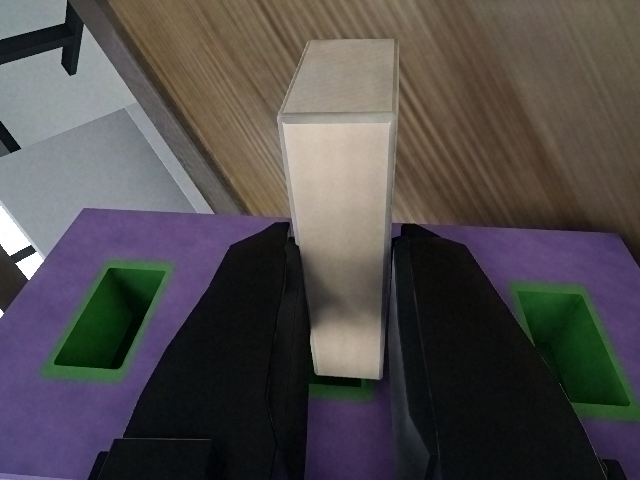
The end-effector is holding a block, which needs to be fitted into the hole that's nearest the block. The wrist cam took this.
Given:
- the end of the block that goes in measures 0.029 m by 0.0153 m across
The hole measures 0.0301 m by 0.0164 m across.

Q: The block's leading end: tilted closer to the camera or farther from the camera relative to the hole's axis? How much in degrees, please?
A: Closer, 1 deg
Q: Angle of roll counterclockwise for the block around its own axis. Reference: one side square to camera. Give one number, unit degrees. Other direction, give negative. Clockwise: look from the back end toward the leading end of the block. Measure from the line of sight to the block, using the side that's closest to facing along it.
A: -5
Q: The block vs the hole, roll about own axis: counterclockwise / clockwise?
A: Clockwise
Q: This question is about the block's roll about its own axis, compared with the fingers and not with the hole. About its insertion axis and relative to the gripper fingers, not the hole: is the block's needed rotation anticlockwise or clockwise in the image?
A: anticlockwise
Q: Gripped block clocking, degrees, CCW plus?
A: -5°
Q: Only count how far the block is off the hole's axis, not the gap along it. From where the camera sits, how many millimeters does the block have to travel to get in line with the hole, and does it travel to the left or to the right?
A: 4.6 mm, to the left
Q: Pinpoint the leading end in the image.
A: (352, 324)
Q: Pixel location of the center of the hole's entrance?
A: (333, 327)
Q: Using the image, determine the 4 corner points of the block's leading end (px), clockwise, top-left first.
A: (328, 278), (385, 281), (383, 382), (313, 376)
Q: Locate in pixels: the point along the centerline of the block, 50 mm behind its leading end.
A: (347, 137)
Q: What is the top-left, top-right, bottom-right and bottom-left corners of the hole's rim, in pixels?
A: (306, 278), (367, 282), (367, 387), (292, 382)
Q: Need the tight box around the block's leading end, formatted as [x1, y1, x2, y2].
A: [313, 278, 385, 382]
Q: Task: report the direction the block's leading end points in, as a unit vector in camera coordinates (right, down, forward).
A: [0.07, 0.74, 0.67]
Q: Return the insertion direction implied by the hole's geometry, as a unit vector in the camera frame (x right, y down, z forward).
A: [0.01, 0.72, 0.69]
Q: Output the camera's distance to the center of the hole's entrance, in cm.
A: 10.6 cm
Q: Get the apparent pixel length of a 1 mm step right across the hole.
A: 4.1
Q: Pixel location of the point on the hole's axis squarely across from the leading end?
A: (333, 324)
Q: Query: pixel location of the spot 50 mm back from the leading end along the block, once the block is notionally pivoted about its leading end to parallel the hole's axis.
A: (367, 141)
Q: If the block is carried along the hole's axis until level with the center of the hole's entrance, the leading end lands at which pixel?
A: (352, 327)
